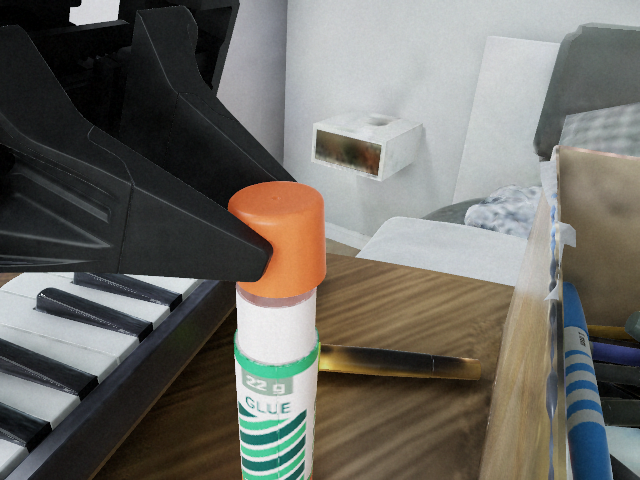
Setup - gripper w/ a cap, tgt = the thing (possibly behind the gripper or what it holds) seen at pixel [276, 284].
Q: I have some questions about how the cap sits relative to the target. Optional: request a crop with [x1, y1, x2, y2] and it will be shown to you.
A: [150, 140, 330, 320]
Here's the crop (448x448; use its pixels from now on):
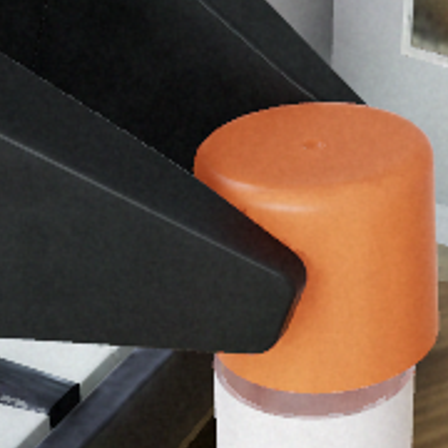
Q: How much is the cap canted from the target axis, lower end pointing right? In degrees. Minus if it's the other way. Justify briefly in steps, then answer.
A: Lower end at [326, 329]
20 mm back along its center line: [315, 171]
If it were straight, that would be at [326, 172]
The difference has a component of 10.8 px left
At about 9.39 px/mm, that's 10.8 / 9.39 = 1.2 mm
Its top leans asin(1.2 / 20) = 3° that way, so its lower end points right
Answer: 3
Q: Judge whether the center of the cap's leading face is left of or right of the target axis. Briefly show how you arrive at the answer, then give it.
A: Lower end at [326, 329], target at [314, 358]
Gap along the axis ≈ 2.6 mm
Pushed straight on, it lands at [326, 348]
Its miss has a component of 11.5 px right
Scale that way ≈ 8.71 px/mm
Offset = 11.5 / 8.71 = 1.3 mm
Answer: right
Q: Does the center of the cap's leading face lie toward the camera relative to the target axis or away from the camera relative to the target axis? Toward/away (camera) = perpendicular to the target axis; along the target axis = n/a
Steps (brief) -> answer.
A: Lower end at [326, 329], target at [314, 358]
Gap along the axis ≈ 2.6 mm
Pushed straight on, it lands at [326, 348]
Its miss has a component of 10.2 px away from the camera
Scale that way ≈ 4.92 px/mm
Offset = 10.2 / 4.92 = 2.1 mm
Answer: away
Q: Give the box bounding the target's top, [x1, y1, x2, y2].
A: [213, 305, 413, 419]
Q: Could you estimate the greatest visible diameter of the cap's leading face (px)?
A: 226
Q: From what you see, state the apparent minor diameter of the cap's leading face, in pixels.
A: 120
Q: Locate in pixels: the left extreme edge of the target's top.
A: [212, 359]
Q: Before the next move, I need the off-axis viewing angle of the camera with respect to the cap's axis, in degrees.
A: 58
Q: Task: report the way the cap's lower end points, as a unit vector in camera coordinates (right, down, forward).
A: [0.02, 0.88, 0.48]
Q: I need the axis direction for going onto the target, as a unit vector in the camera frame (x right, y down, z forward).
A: [-0.04, 0.87, 0.49]
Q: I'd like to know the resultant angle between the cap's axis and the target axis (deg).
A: 3
